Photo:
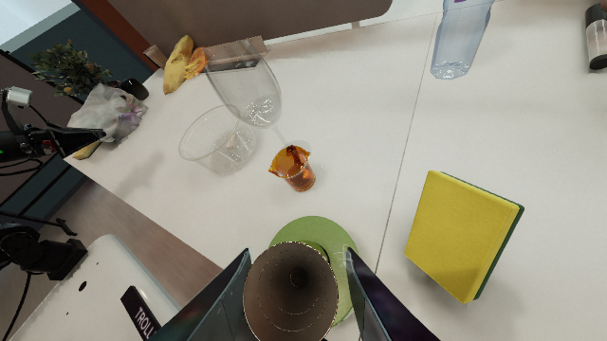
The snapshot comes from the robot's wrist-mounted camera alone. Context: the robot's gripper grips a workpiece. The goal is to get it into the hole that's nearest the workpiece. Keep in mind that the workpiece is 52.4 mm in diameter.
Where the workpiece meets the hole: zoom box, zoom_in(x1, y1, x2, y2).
zoom_in(150, 90, 370, 310)
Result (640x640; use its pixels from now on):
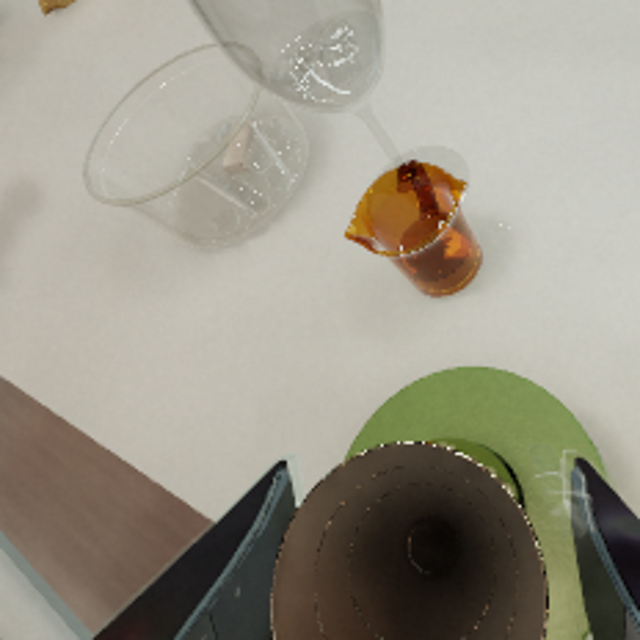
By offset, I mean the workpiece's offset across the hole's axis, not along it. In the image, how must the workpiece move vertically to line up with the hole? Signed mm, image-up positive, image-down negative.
+1.6 mm
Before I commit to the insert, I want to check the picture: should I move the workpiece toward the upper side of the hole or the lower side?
Move it toward the upper side in the picture.
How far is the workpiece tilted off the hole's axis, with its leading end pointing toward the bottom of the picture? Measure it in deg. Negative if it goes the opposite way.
-5
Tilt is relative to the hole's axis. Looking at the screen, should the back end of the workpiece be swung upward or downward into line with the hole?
upward
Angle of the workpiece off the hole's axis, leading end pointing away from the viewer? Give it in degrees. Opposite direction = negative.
19
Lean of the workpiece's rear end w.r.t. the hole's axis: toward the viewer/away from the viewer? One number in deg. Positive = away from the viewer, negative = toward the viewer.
-19
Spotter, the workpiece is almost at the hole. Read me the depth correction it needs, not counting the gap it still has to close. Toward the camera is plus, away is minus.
-3.1 mm
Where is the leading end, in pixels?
(449, 513)
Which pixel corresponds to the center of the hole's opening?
(459, 512)
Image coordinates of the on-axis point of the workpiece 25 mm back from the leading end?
(445, 521)
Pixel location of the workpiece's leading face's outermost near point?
(519, 534)
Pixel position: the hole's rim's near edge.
(524, 533)
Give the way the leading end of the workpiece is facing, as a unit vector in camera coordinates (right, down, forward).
[0.06, 0.37, 0.93]
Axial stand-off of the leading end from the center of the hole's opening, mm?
Can't tell exactly at this size: about 3 to 29 mm. A closer look would settle it.
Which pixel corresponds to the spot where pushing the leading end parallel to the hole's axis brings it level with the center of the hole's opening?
(465, 518)
